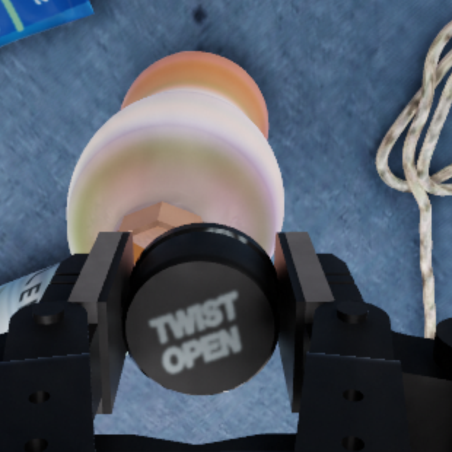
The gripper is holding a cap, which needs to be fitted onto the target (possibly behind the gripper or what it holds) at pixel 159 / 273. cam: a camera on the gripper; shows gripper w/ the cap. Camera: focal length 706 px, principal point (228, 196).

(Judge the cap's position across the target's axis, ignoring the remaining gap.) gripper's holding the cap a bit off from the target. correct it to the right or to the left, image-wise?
to the left
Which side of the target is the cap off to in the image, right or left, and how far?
Right, 10.7 mm
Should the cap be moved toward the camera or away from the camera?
away from the camera
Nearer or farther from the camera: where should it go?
farther
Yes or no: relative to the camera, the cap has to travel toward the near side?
No
